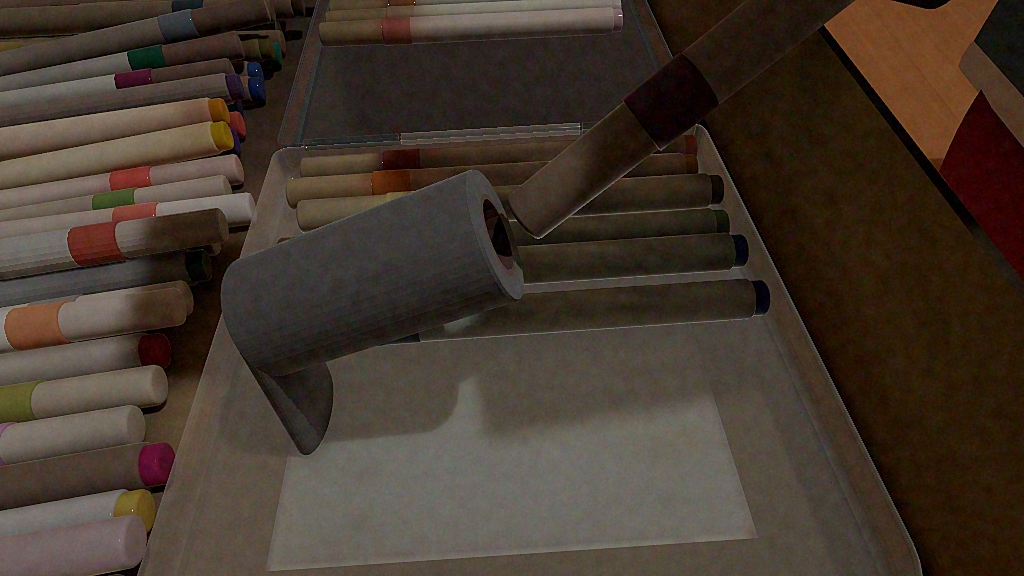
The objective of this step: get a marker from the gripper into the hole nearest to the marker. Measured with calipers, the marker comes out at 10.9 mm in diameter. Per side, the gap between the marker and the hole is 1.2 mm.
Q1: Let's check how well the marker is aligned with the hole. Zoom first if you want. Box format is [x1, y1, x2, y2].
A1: [420, 10, 760, 350]
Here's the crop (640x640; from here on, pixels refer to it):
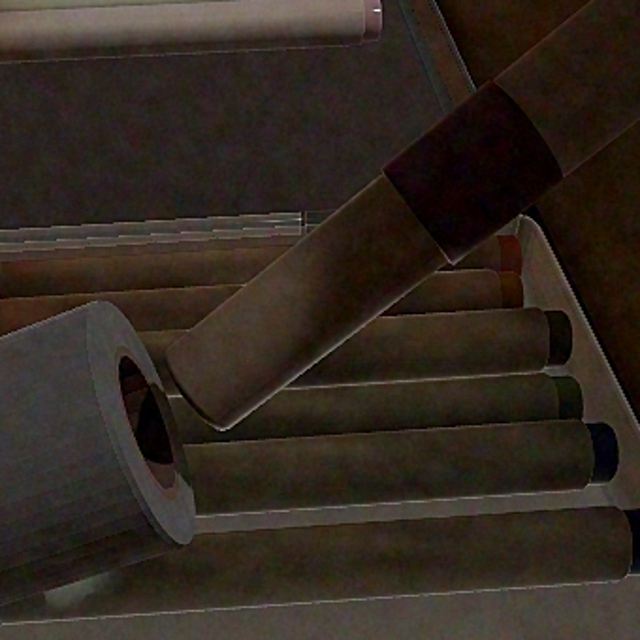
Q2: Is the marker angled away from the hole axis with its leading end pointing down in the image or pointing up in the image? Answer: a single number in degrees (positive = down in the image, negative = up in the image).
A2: 18.3
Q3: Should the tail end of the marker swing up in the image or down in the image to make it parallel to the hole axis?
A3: Down
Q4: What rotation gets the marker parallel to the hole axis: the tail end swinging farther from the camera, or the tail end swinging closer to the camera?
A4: Farther
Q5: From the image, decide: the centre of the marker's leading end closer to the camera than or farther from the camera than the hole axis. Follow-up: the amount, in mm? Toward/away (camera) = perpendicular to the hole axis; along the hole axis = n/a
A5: 4.5 mm farther
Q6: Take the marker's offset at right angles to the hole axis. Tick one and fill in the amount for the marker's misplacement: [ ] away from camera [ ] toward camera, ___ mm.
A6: Away from camera, 4.5 mm
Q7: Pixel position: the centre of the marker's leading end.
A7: (191, 394)
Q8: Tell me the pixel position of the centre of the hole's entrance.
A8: (147, 422)
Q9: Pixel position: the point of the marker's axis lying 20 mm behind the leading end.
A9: (359, 262)
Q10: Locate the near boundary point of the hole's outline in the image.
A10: (131, 429)
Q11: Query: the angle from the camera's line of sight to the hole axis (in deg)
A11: 76.5
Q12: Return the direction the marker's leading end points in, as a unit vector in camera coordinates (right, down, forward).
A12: [-0.77, 0.58, 0.28]
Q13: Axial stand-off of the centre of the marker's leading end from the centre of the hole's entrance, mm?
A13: 4.0 mm
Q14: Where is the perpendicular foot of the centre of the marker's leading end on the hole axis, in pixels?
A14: (187, 409)
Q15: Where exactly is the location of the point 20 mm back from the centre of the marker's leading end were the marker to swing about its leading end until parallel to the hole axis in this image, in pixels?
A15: (391, 323)
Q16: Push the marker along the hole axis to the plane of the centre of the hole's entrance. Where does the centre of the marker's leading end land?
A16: (153, 407)
